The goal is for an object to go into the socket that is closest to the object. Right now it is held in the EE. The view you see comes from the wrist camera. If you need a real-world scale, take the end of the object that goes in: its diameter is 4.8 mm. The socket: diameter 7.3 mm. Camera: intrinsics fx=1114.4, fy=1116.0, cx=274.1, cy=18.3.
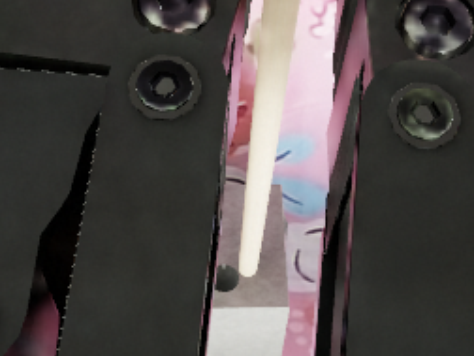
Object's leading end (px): (247, 269)
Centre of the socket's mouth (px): (224, 278)
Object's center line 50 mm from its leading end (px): (259, 173)
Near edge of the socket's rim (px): (222, 292)
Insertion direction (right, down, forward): [-0.07, 0.63, 0.77]
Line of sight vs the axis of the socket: 26°
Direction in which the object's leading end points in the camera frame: [-0.07, 0.58, 0.81]
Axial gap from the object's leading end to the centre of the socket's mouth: 0.16 cm
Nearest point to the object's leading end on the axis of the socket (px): (224, 275)
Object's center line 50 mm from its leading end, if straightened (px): (258, 160)
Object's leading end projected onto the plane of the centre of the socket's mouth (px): (247, 272)
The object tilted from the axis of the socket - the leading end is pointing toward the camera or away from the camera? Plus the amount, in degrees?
Away, 4°
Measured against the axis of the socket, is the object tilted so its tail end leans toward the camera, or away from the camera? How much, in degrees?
Toward, 4°
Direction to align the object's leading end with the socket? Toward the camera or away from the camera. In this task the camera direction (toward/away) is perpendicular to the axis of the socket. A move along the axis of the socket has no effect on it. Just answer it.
Toward
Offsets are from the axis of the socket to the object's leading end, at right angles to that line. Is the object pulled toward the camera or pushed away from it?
pushed
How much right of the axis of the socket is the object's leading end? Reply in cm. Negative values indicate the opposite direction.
0.55
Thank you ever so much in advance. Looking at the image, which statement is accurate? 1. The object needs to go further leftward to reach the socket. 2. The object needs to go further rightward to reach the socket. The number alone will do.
1
